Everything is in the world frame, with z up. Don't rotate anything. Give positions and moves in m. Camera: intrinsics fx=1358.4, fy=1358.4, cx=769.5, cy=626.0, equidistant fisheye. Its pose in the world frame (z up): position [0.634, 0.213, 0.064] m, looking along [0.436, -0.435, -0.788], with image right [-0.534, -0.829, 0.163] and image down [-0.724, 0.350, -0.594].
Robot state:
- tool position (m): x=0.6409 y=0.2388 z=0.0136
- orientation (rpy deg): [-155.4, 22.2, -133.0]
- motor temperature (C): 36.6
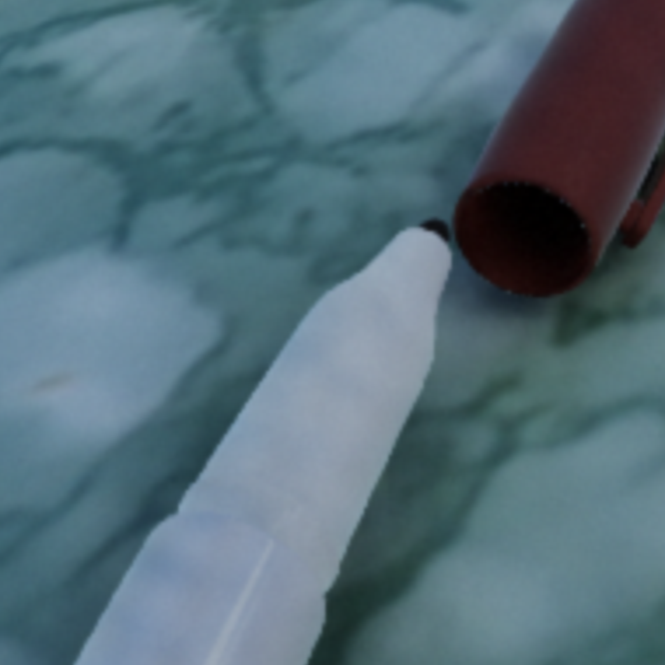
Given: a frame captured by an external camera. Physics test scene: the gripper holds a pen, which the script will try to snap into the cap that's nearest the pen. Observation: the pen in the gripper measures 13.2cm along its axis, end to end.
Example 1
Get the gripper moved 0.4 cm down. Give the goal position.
x=0.6409 y=0.2388 z=0.0096

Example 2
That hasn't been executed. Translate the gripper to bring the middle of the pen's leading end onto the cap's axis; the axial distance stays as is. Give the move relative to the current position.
x=-0.0033 y=-0.0036 z=-0.0023
